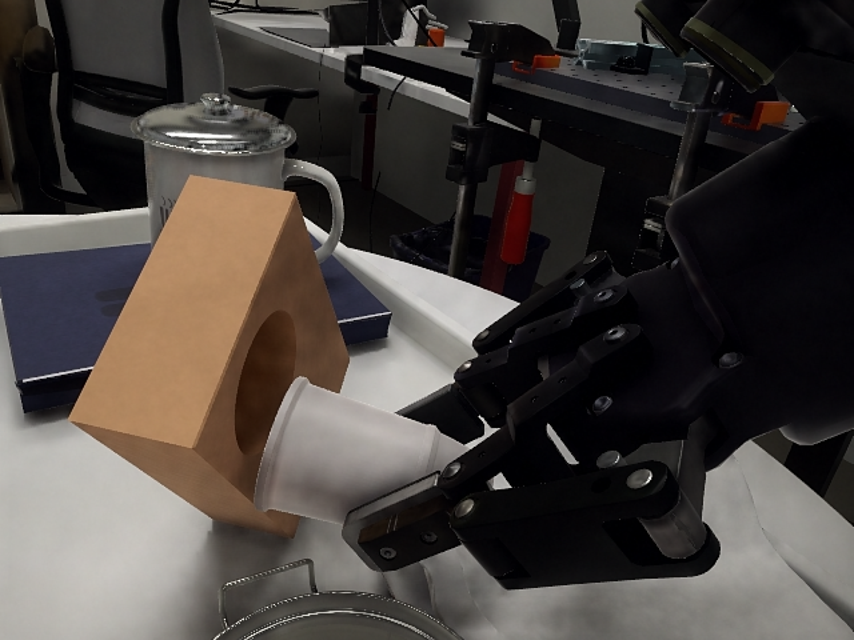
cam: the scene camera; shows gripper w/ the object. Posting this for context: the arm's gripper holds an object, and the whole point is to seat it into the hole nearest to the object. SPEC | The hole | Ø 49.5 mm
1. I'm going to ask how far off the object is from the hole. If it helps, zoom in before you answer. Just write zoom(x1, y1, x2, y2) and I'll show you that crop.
zoom(120, 220, 540, 640)
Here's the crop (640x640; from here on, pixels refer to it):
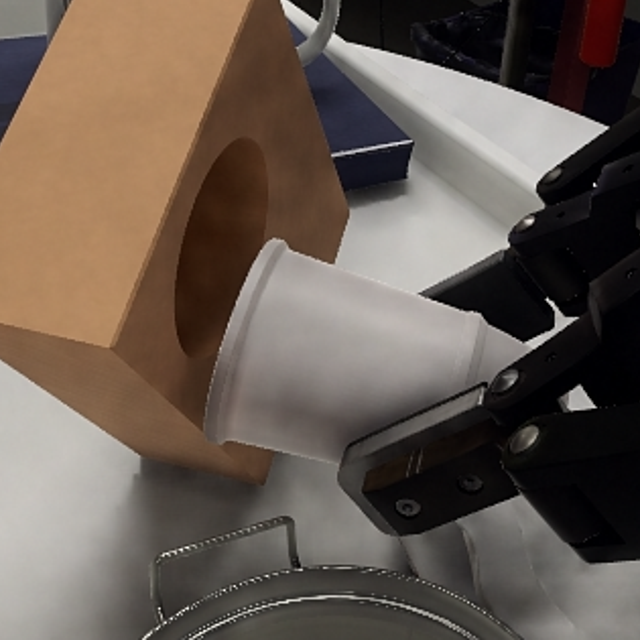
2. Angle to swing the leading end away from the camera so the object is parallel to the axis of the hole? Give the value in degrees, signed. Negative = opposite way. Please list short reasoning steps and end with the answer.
If it were straight, the object would be seen about 72° from end-on
It's seen about 81° from end-on
Its back end leans 81 - 72 = 9° further from the camera, so its leading end points nearer to the camera
So: +9
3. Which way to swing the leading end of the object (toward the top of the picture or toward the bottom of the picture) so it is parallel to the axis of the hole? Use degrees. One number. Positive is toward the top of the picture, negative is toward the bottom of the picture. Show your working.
Leading end at (242, 337)
30 mm back along its center line: (373, 375)
If it were straight, that would be at (373, 366)
The difference has a component of 9.4 px toward the bottom of the picture
At about 4.7 px/mm, that's 9.4 / 4.7 = 2.0 mm
Its back end leans asin(2.0 / 30) = 4° that way, so its leading end points toward the top of the picture
So: -4
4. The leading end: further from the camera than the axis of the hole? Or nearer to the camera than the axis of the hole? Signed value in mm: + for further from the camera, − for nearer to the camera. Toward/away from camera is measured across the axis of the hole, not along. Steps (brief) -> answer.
Leading end at (242, 337), hole at (225, 247)
Gap along the axis ≈ 7.0 mm
Pushed straight in, it lands at (212, 331)
Its miss has a component of 7.8 px further from the camera
Scale that way ≈ 1.55 px/mm
Offset = 7.8 / 1.55 = 5.0 mm
So: +5.0
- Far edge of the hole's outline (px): (259, 259)
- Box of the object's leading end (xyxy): [203, 238, 276, 441]
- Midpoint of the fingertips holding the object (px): (381, 421)
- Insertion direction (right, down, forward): [-0.97, -0.18, 0.14]
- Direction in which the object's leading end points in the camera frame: [-0.96, -0.28, 0.01]
